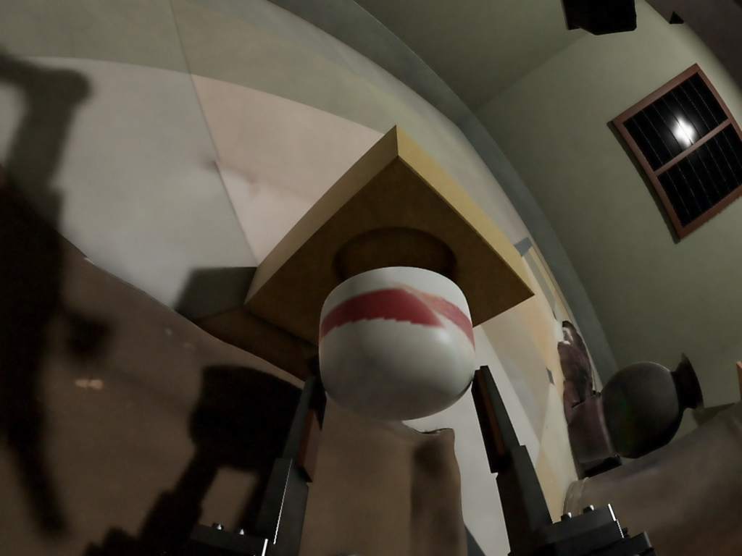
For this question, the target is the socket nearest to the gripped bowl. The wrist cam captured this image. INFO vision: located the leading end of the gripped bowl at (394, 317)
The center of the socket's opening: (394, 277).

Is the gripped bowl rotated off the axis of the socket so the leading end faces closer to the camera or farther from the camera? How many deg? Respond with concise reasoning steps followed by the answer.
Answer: Leading end at (394, 317)
50 mm back along its center line: (400, 406)
If it were straight, that would be at (394, 407)
The difference has a component of 0.2 px closer to the camera
At about 0.75 px/mm, that's 0.2 / 0.75 = 0.3 mm
Its tail end leans asin(0.3 / 50) = 0° that way
Final answer: 0°
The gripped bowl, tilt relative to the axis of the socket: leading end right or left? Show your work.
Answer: Leading end at (394, 317)
50 mm back along its center line: (400, 406)
If it were straight, that would be at (394, 407)
The difference has a component of 6.4 px right
At about 2.25 px/mm, that's 6.4 / 2.25 = 2.8 mm
Its tail end leans asin(2.8 / 50) = 3° that way, so its leading end points left
Final answer: Left
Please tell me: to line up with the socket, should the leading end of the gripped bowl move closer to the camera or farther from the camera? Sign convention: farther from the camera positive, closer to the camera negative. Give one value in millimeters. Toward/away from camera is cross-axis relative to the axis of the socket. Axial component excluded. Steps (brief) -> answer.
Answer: Leading end at (394, 317), socket at (394, 277)
Gap along the axis ≈ 32.2 mm
Pushed straight in, it lands at (394, 274)
Its miss has a component of 3.7 px closer to the camera
Scale that way ≈ 1.15 px/mm
Offset = 3.7 / 1.15 = 3.2 mm
Final answer: 3.2
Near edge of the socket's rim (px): (393, 226)
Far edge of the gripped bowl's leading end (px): (394, 354)
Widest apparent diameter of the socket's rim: 129 px
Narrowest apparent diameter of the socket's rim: 90 px
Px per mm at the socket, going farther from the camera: 1.1
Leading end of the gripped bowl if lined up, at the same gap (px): (394, 321)
